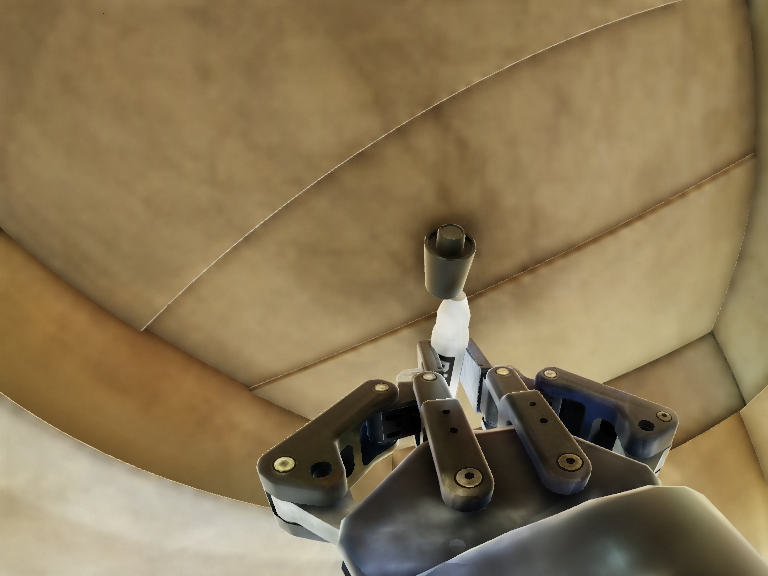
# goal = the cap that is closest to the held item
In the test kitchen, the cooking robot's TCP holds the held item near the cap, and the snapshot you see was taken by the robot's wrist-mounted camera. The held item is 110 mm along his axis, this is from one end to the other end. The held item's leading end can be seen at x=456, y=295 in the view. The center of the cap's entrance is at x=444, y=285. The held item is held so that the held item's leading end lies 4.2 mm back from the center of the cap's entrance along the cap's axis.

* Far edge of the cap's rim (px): x=446, y=273
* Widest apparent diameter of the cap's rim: 36 px
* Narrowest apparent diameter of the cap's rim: 26 px
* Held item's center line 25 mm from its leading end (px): x=450, y=338
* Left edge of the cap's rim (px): x=426, y=282
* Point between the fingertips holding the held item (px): x=445, y=357
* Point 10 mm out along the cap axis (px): x=441, y=301
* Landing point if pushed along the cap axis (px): x=457, y=288
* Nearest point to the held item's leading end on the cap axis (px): x=443, y=292
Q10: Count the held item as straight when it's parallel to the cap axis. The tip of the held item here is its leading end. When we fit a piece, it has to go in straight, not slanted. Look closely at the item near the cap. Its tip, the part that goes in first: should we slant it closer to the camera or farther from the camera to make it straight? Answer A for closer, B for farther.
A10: A
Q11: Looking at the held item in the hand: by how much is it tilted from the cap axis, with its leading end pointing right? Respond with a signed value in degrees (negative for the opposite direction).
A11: -2.4
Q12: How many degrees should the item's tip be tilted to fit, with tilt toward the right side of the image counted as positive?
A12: 2.4°
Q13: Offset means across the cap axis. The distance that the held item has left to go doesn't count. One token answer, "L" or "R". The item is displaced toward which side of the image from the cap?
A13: R
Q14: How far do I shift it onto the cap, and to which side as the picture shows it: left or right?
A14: 5.7 mm to the left
